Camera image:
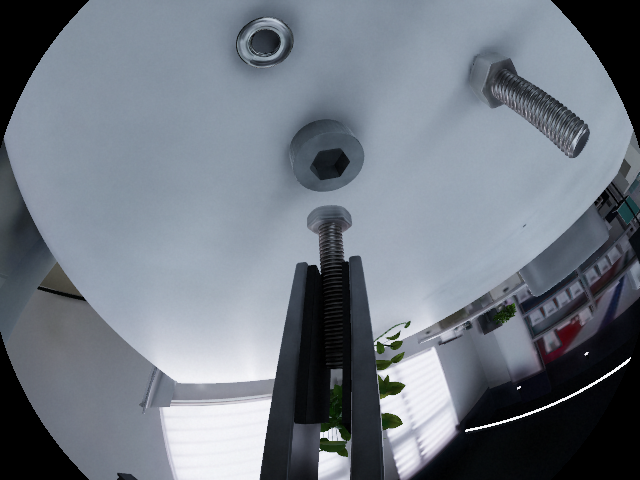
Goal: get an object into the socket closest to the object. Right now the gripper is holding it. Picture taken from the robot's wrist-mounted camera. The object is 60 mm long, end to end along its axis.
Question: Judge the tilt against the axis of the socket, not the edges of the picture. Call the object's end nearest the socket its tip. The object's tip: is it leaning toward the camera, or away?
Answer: toward
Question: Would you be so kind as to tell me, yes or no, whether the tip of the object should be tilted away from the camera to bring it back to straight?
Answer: Yes
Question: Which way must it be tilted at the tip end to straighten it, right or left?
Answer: left
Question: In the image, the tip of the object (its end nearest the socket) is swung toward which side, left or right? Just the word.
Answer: right
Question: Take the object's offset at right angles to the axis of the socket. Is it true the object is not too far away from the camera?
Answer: No
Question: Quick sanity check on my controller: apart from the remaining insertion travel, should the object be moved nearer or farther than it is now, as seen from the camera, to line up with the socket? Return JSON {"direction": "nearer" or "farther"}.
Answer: {"direction": "nearer"}
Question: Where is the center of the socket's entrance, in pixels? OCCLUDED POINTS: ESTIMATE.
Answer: (330, 164)
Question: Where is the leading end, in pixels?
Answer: (329, 215)
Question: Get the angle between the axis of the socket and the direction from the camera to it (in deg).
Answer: 39 degrees
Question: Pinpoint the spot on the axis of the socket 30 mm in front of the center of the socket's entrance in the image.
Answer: (350, 211)
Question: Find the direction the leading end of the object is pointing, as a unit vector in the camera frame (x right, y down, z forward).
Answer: [-0.05, -0.92, 0.39]
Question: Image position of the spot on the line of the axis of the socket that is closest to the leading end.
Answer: (344, 197)
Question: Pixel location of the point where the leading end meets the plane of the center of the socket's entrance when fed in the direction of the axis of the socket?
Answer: (317, 181)
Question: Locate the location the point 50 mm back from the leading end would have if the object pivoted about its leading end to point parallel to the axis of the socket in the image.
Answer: (368, 332)
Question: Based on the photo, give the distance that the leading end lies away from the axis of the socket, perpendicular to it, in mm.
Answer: 11 mm
